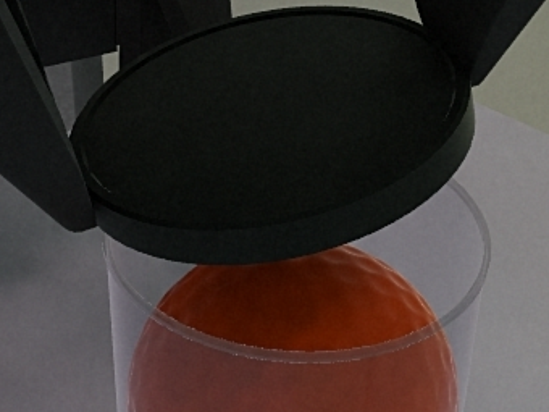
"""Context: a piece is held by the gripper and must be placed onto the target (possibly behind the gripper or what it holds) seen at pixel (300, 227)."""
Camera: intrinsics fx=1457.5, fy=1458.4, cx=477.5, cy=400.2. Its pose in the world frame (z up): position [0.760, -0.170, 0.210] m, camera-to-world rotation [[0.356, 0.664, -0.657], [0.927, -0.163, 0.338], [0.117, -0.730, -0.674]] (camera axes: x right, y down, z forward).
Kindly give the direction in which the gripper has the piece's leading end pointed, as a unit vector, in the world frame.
[0.08, 0.22, -0.97]

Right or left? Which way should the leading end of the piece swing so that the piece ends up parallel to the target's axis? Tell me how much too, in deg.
13.4° left

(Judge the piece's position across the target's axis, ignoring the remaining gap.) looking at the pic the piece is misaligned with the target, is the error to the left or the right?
to the left

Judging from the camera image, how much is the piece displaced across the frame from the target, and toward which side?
3 mm toward the left

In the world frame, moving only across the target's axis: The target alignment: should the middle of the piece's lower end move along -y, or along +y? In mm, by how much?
1 mm +y

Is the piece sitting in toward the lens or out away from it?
out

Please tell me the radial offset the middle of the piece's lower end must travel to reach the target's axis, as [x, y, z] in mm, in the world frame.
[6.3, 1.2, 0.0]

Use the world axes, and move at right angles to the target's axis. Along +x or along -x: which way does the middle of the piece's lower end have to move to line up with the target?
+x

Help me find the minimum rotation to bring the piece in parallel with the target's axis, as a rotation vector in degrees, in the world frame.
[-13, 5, 0]

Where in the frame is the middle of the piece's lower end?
(277, 141)

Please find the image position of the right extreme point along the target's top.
(492, 237)

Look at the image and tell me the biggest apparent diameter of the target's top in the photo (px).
389

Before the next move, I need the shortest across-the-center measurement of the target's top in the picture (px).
231

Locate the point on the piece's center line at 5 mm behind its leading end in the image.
(268, 105)

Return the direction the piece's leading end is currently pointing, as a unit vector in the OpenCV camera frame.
[0.12, 0.73, 0.68]

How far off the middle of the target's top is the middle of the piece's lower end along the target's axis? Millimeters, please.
8 mm

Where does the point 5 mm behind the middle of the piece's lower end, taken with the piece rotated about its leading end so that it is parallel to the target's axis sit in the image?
(278, 105)

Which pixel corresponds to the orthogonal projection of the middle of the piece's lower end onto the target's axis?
(302, 170)

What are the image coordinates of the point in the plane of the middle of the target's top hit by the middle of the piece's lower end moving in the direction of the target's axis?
(275, 198)
